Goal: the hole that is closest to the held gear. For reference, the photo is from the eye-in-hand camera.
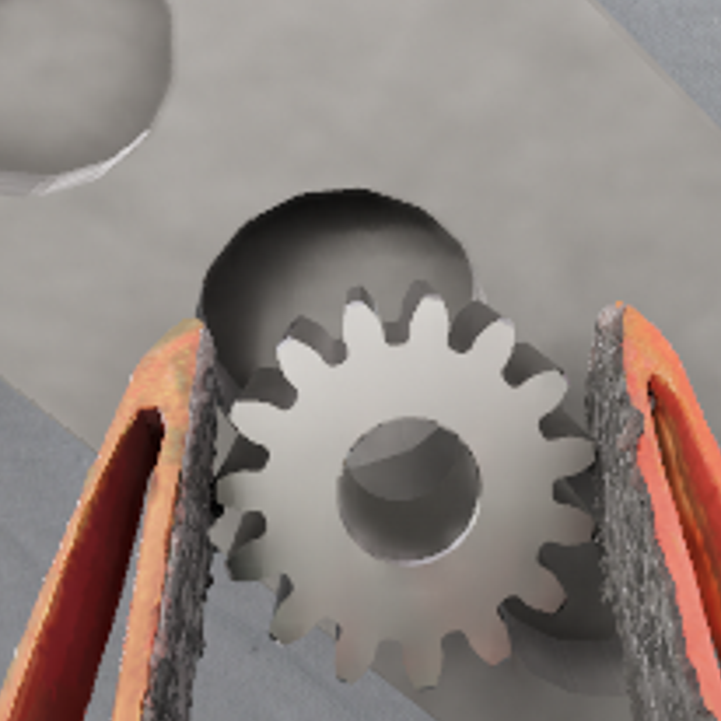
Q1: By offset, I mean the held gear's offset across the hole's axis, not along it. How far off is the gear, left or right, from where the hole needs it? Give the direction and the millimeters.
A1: 6.0 mm right
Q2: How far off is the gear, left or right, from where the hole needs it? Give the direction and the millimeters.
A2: 6.0 mm right
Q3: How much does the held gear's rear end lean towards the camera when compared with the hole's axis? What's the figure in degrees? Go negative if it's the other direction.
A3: 15
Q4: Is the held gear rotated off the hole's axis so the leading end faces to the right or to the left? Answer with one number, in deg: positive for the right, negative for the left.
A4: 1
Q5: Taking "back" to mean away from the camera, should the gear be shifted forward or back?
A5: forward
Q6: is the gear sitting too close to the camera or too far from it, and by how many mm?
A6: too far from the camera, 4.1 mm
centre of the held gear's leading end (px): (400, 441)
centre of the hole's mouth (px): (342, 331)
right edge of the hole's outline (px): (487, 308)
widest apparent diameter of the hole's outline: 295 px
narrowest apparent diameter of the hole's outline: 276 px
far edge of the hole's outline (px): (362, 465)
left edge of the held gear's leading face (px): (239, 467)
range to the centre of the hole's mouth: 17.5 cm
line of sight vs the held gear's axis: 12°
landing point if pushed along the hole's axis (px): (383, 349)
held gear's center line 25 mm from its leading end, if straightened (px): (419, 547)
